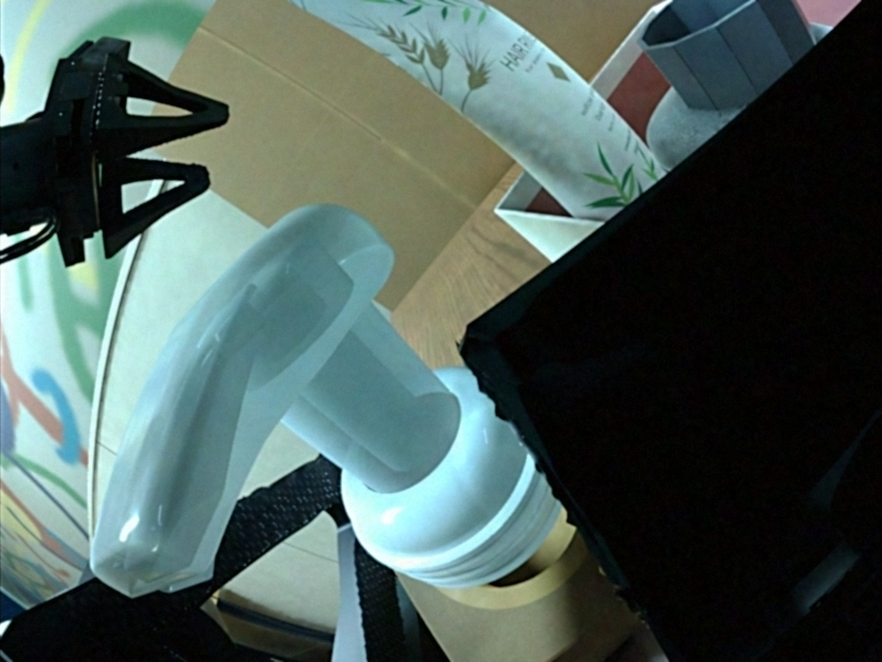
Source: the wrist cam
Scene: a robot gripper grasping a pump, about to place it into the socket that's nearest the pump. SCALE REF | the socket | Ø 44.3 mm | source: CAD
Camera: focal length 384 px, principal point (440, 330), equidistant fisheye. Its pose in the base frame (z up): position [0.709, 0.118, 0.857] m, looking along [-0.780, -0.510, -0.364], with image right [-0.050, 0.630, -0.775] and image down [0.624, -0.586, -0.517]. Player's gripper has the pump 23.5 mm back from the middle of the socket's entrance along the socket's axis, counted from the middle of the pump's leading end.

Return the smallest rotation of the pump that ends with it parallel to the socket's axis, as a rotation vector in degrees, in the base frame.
[-7, 10, -3]
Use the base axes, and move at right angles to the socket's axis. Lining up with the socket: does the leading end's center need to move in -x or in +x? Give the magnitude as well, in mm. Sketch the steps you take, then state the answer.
Move right ≈ -2.4 mm, along [0.03, 0.91, -0.41]
Move down in the image ≈ -2.2 mm, along [0.98, -0.10, -0.15]
x: -2.4 × 0.03 + -2.2 × 0.98 = -2.2 mm
=> -x, 2.2 mm
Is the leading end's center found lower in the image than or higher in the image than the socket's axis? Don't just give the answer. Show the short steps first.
Leading end at (470, 489), socket at (496, 506)
Gap along the axis ≈ 23.5 mm
Pushed straight in, it lands at (505, 512)
Its miss has a component of 8.0 px down in the image
Scale that way ≈ 3.58 px/mm
Offset = 8.0 / 3.58 = 2.2 mm
=> lower
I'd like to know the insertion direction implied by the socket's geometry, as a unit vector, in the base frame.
[-0.17, -0.40, -0.90]
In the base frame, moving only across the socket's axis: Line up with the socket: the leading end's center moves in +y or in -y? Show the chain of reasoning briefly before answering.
Move right ≈ -2.4 mm, along [0.03, 0.91, -0.41]
Move down in the image ≈ -2.2 mm, along [0.98, -0.10, -0.15]
y: -2.4 × 0.91 + -2.2 × -0.1 = -2.0 mm
=> -y
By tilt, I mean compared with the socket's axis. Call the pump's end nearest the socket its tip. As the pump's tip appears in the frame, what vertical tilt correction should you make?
Tip tilted up
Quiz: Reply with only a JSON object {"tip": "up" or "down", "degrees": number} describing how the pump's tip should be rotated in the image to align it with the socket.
{"tip": "up", "degrees": 10}
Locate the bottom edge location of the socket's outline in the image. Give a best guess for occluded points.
(500, 587)
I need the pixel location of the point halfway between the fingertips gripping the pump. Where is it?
(431, 420)
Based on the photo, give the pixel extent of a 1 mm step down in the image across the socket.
3.5
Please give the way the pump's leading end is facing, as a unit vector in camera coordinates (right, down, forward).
[0.55, 0.68, 0.49]
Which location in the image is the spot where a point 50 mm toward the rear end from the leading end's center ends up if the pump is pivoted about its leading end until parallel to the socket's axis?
(296, 360)
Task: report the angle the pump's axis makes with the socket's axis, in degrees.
13°
